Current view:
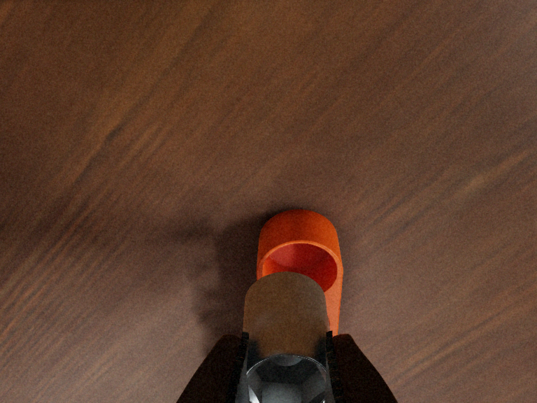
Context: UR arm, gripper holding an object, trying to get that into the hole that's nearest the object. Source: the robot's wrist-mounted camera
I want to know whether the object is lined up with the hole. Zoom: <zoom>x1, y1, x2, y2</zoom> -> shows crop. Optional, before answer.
<zoom>140, 123, 420, 403</zoom>
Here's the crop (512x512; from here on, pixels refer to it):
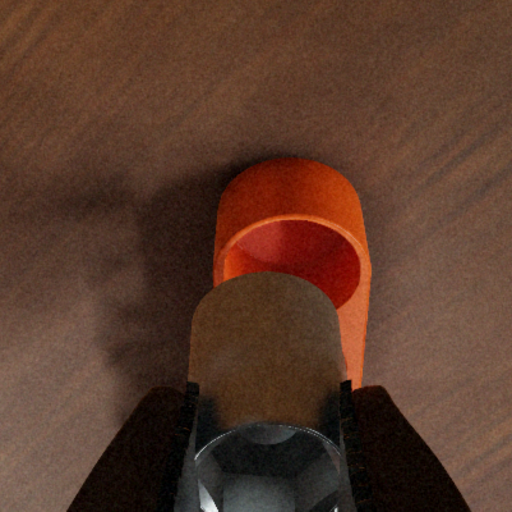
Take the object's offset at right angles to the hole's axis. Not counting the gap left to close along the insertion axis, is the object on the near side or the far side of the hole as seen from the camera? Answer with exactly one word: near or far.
near
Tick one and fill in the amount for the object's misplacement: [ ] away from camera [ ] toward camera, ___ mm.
Toward camera, 3.0 mm
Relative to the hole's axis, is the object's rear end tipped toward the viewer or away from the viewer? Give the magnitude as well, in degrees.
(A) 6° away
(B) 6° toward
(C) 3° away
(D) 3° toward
D
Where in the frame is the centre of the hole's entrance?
[291, 273]
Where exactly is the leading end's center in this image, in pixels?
[265, 325]
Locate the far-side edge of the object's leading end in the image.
[267, 379]
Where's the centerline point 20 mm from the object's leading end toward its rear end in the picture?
[270, 476]
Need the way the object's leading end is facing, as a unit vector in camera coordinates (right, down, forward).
[0.00, -0.54, 0.84]
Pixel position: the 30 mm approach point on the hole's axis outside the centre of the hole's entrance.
[301, 489]
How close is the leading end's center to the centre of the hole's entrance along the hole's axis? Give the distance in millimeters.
11.5 mm
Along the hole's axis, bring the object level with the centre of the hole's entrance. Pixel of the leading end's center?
[264, 254]
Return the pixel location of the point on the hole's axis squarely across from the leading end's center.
[295, 344]
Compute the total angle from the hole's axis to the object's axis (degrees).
3°
